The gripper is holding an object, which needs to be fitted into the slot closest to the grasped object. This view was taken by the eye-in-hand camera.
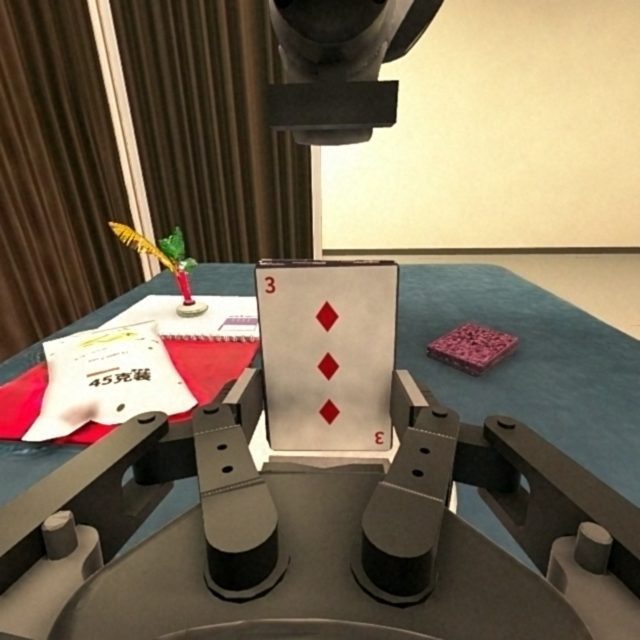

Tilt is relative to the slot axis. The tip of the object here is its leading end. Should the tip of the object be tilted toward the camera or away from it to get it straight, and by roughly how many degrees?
Away from the camera, 6°
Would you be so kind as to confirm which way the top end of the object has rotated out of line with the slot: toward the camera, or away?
Away
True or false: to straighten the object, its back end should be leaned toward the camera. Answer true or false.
true
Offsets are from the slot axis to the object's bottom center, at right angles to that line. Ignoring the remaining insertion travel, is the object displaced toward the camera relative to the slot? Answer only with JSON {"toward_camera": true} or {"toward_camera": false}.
{"toward_camera": true}
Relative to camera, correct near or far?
Far
